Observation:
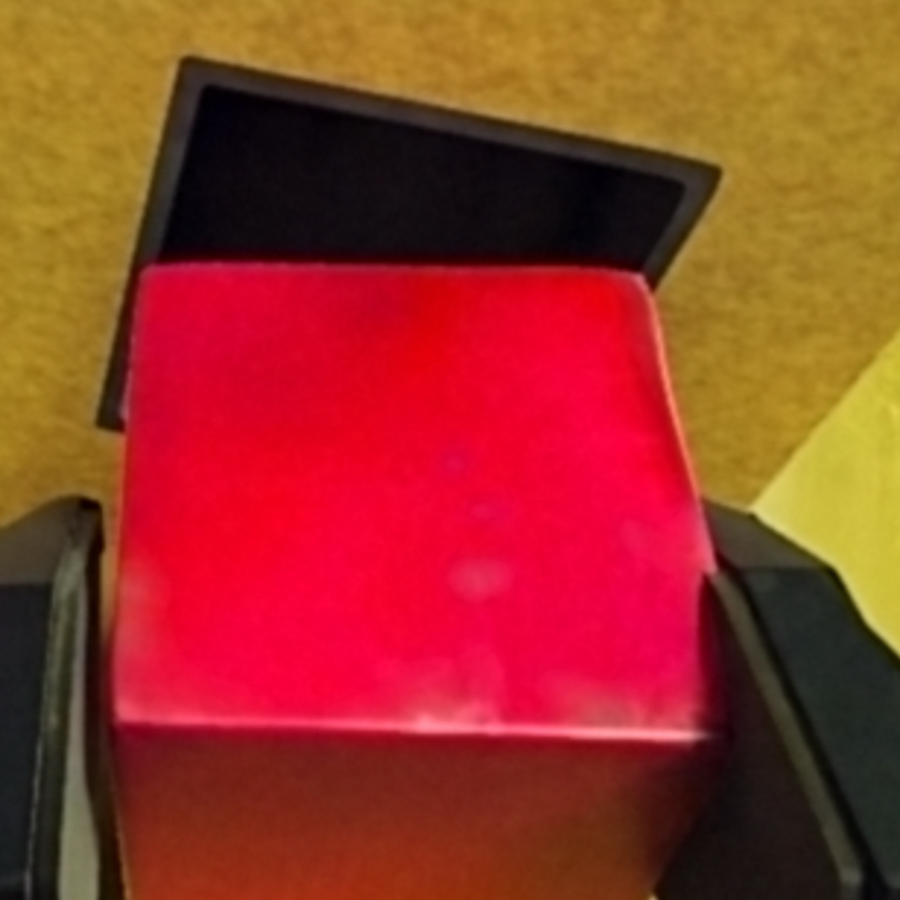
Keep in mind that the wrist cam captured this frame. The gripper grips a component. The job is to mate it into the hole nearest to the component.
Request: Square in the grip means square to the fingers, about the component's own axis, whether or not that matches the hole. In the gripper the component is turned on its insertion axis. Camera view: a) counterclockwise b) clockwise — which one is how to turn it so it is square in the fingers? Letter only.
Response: a
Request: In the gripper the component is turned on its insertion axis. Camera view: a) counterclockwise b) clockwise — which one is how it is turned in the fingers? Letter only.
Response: b
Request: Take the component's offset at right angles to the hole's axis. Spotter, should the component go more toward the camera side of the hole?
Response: Yes
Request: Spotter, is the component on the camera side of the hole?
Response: No
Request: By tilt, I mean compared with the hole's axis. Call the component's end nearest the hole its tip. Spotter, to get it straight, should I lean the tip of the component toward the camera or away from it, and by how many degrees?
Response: Away from the camera, 2°
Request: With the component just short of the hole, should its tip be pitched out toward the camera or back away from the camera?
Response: Back away from the camera
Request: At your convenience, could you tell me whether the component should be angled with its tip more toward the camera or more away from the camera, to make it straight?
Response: Away
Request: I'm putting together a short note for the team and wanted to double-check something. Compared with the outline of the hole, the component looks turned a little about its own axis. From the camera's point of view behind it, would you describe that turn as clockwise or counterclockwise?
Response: Counterclockwise
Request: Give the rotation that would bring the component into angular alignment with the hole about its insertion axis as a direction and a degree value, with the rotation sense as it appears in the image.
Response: clockwise 12 deg
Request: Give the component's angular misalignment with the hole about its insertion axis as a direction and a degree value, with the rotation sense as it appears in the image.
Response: anticlockwise 12 deg
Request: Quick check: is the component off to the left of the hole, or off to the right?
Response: It's off to the left.
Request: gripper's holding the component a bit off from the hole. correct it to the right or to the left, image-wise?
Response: to the right
